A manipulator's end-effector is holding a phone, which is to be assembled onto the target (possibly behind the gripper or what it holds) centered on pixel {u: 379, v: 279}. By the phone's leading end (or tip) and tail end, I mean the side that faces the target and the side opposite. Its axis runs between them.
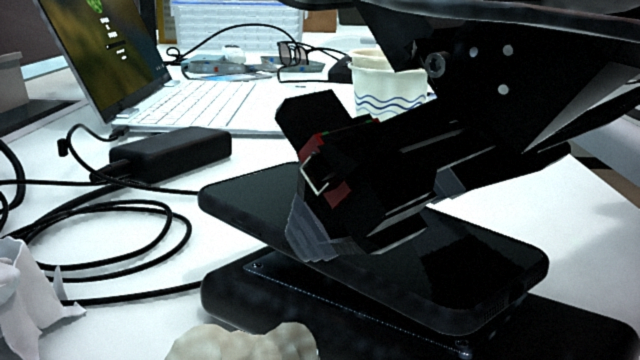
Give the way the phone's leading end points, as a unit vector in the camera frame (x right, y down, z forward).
[-0.05, 0.93, 0.35]
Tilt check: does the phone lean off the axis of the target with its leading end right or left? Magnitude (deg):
2° left
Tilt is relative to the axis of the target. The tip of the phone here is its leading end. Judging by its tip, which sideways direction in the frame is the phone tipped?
Left
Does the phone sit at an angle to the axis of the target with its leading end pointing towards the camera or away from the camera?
Away
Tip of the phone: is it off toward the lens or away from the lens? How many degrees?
Away from the lens, 3°
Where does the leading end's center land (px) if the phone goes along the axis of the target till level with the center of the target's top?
(356, 263)
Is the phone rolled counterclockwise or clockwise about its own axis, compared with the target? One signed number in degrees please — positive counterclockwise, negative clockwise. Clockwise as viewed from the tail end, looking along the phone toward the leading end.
-6
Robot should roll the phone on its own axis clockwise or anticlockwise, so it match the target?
anticlockwise
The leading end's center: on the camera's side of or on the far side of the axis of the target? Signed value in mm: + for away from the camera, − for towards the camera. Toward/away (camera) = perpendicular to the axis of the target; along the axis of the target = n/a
+16
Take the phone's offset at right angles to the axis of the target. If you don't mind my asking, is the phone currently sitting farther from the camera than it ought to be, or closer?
farther
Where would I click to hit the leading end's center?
(356, 238)
